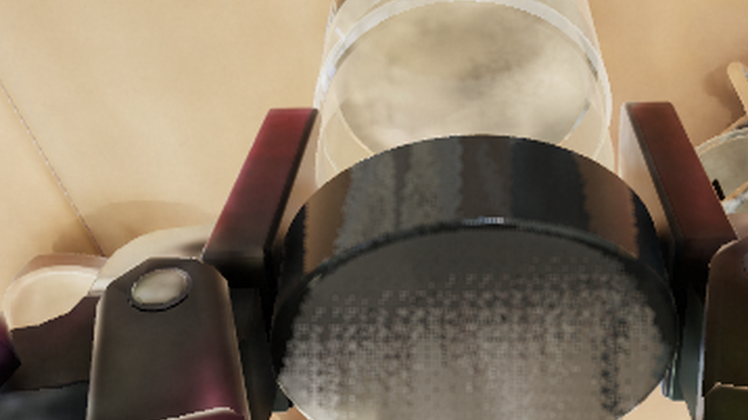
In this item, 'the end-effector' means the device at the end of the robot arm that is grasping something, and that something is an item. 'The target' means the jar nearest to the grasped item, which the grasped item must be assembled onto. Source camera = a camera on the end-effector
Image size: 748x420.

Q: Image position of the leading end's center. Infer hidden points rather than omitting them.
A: (470, 270)

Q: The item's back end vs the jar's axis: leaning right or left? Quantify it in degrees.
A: 0.5° right

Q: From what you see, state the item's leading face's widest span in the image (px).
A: 378

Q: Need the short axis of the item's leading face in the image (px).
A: 242

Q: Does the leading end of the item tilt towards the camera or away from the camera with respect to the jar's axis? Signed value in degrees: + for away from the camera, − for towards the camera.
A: -3.8

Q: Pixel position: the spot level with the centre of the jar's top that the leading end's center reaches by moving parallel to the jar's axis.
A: (466, 184)

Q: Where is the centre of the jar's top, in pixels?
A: (465, 177)

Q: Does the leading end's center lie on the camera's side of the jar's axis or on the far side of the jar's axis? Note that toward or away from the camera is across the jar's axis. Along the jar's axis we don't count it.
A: Far side

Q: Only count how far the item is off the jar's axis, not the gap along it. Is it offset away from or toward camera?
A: Away

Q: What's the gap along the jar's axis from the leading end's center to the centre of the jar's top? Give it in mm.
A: 15.1 mm

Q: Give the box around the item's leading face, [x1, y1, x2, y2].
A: [281, 132, 657, 376]
